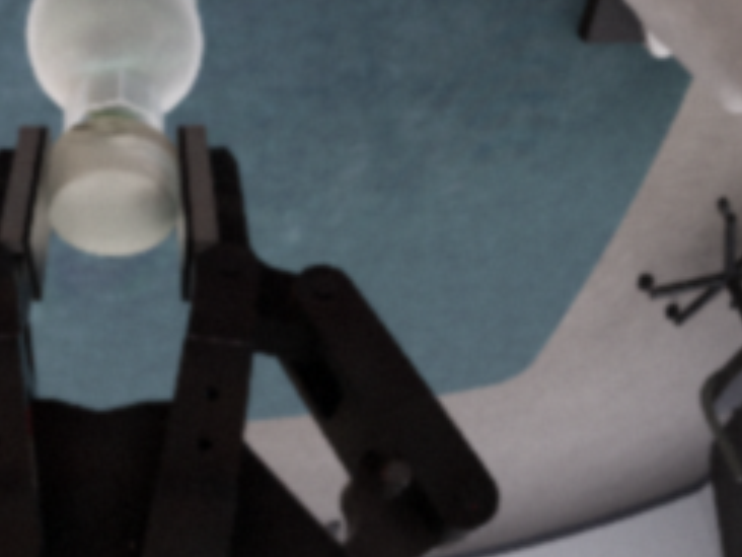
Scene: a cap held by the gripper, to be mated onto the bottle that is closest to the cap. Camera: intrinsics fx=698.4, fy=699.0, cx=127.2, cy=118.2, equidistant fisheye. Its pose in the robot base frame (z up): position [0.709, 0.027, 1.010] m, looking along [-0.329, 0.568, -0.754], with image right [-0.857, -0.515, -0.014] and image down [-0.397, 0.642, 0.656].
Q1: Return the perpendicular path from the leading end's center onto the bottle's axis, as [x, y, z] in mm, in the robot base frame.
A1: [-0.8, 1.8, 0.0]

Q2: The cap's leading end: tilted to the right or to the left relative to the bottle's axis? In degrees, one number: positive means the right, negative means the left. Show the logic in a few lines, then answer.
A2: Leading end at (114, 164)
10 mm back along its center line: (112, 195)
If it were straight, that would be at (113, 194)
The difference has a component of 0.3 px to the left
At about 4.26 px/mm, that's 0.3 / 4.26 = 0.1 mm
Its back end leans asin(0.1 / 10) = 1° that way, so its leading end points to the right
Answer: 1

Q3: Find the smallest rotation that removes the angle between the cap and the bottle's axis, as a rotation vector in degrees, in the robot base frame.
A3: [1, 0, 0]
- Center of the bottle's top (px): (114, 137)
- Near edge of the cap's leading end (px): (116, 116)
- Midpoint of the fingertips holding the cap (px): (113, 170)
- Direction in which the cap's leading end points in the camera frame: [0.02, -0.66, 0.75]
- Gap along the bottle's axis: 11.8 mm
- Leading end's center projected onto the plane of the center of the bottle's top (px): (115, 132)
